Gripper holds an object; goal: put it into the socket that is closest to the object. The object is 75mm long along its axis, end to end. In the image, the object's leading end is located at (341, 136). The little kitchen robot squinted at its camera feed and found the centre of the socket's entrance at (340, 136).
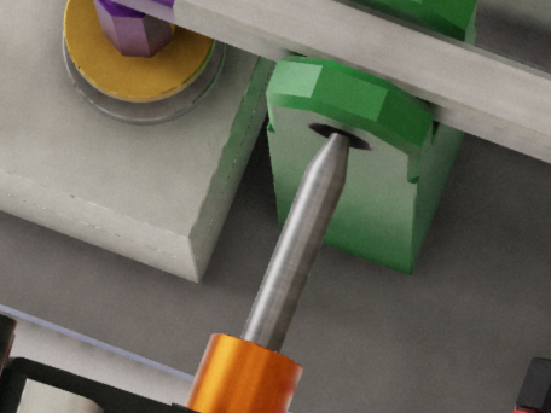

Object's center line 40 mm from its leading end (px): (240, 395)
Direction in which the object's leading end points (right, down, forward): [0.36, -0.91, 0.20]
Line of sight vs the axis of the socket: 79 degrees
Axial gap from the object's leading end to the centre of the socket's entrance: 1.2 mm
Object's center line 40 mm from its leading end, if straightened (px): (240, 394)
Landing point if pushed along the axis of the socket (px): (344, 128)
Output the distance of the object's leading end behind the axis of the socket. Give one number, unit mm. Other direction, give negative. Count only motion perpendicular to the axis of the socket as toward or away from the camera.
-6.4
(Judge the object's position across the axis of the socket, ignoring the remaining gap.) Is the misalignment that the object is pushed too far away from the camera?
No
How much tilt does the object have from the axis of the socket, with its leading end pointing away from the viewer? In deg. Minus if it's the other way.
-1
